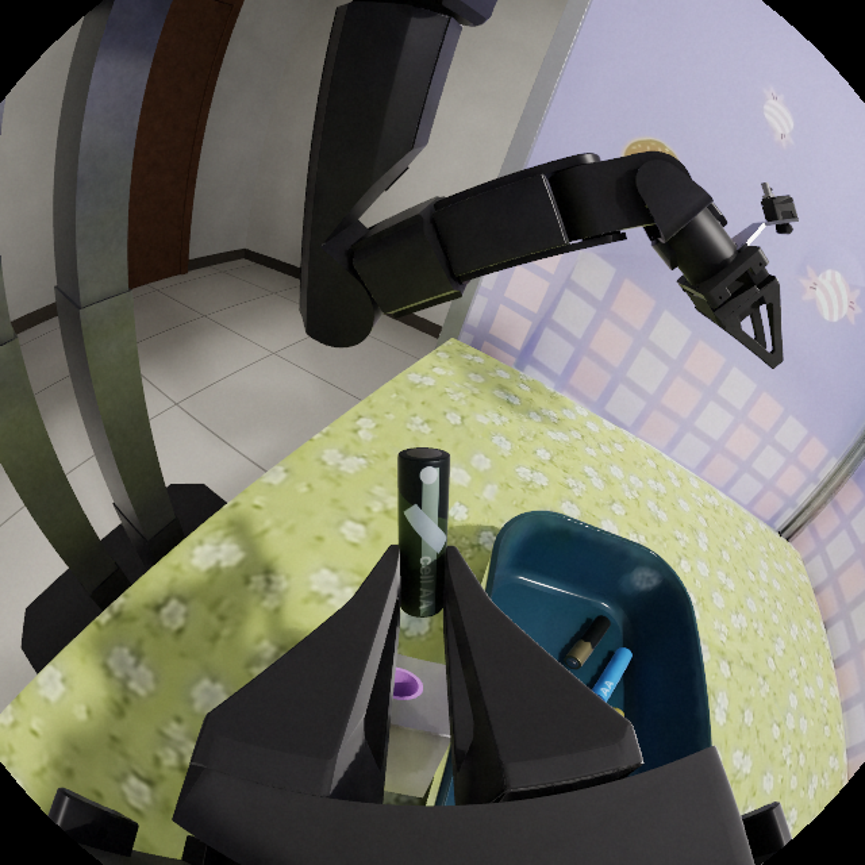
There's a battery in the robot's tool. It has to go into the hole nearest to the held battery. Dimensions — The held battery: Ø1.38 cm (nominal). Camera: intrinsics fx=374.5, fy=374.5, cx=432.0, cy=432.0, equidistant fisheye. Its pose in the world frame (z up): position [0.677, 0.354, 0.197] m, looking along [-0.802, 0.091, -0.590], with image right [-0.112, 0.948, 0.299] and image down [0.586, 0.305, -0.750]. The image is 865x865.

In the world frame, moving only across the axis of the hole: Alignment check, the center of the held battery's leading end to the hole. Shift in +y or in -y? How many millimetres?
+y, 0.2 mm
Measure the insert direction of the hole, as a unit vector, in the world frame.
[0.60, 0.05, -0.80]
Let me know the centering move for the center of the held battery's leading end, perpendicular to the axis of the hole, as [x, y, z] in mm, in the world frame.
[-4.5, 0.2, -3.3]
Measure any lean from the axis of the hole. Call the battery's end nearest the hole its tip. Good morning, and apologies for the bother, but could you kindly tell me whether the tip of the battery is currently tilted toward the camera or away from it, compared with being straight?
Away
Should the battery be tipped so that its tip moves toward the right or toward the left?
Its tip should move toward the left.
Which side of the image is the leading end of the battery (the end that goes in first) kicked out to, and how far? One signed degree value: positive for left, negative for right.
-12°
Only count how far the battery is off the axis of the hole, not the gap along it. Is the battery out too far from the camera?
No
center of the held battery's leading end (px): [421, 608]
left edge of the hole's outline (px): [374, 676]
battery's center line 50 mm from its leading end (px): [424, 454]
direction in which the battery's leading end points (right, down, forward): [-0.02, 0.98, 0.21]
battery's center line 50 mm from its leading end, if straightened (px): [464, 454]
